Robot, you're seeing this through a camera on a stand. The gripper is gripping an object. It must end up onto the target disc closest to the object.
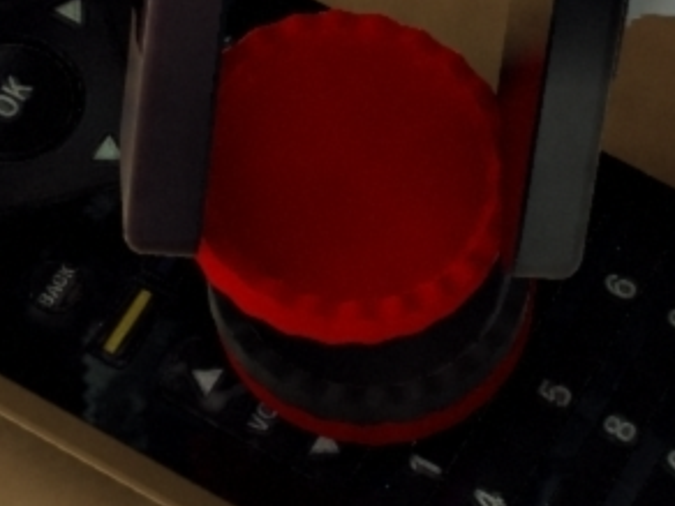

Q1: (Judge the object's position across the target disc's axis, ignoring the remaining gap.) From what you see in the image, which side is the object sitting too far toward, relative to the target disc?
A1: The left
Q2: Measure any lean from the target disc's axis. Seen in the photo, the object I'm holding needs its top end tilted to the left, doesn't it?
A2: Yes
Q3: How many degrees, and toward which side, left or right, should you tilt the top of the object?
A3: 7 degrees, left
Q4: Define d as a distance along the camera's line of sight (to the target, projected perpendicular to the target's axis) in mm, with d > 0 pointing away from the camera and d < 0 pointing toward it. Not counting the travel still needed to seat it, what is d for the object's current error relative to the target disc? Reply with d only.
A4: -1
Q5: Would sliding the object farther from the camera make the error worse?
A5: No
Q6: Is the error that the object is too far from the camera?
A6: No
